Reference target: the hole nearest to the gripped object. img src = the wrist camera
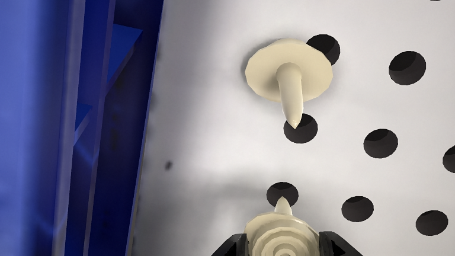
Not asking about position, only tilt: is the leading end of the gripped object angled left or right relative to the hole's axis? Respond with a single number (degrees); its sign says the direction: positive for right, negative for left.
0.0
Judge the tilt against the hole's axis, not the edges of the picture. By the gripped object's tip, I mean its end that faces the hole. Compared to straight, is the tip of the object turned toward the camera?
No
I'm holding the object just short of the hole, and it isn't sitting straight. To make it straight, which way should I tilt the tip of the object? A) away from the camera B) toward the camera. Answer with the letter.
B
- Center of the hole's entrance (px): [282, 195]
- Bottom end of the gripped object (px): [282, 196]
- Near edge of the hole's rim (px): [281, 181]
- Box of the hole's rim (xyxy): [266, 181, 298, 208]
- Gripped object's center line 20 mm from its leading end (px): [283, 224]
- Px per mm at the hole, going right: 3.2
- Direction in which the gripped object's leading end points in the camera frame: [0.08, -0.28, 0.96]
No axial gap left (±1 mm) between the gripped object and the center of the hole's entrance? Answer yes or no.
Yes
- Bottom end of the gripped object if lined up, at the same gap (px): [282, 196]
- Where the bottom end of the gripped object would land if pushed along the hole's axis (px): [282, 195]
